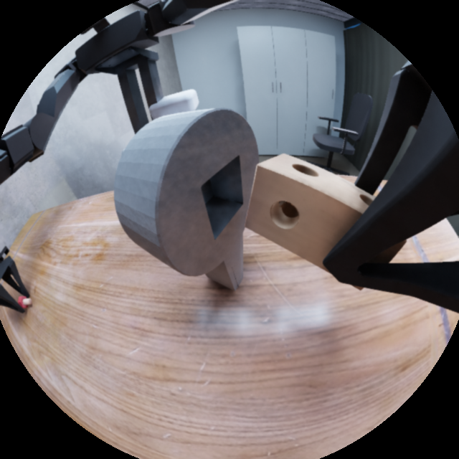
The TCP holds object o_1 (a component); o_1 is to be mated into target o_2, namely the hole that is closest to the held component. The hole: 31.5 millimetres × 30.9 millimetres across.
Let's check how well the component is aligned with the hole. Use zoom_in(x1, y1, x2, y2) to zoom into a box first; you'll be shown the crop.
zoom_in(180, 60, 420, 300)
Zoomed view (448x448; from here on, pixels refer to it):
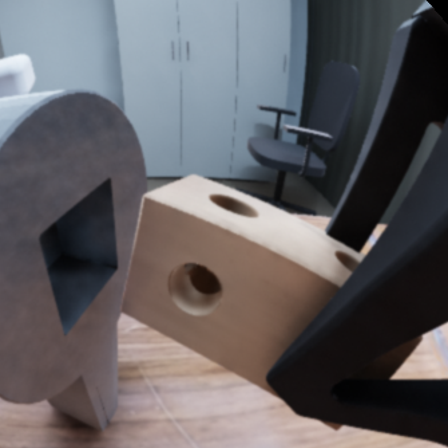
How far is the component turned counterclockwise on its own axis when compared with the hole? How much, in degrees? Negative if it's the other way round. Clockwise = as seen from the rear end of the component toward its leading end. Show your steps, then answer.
Across its leading end, its midline runs from (146, 286) to (171, 181)
Matched to the hole, that would run from (151, 280) to (166, 184)
So it's rolled about 11° clockwise
Answer: -11
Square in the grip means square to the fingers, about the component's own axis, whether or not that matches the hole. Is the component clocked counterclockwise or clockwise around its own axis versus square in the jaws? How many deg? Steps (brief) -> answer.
Across its leading end, its midline runs from (146, 286) to (171, 181)
Square in the fingers, that would run from (152, 280) to (165, 184)
So it's rolled about 13° clockwise
Answer: 13° clockwise
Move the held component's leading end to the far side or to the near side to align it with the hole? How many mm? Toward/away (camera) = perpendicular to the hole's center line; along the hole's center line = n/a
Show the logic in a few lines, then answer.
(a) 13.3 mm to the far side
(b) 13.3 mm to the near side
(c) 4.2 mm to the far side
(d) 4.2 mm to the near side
Leading end at (158, 237), hole at (87, 255)
Gap along the axis ≈ 15.9 mm
Pushed straight in, it lands at (102, 225)
Its miss has a component of 7.4 px to the far side
Scale that way ≈ 1.77 px/mm
Offset = 7.4 / 1.77 = 4.2 mm
Answer: d
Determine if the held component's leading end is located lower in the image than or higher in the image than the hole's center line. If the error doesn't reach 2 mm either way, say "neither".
higher
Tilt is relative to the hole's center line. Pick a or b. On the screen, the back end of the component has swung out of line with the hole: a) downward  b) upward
a
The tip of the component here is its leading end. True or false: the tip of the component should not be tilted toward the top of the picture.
True
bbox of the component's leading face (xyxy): [118, 173, 192, 312]
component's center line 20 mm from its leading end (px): (232, 271)
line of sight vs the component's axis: 72°
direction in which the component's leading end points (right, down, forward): [-0.81, -0.45, 0.38]
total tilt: 9°
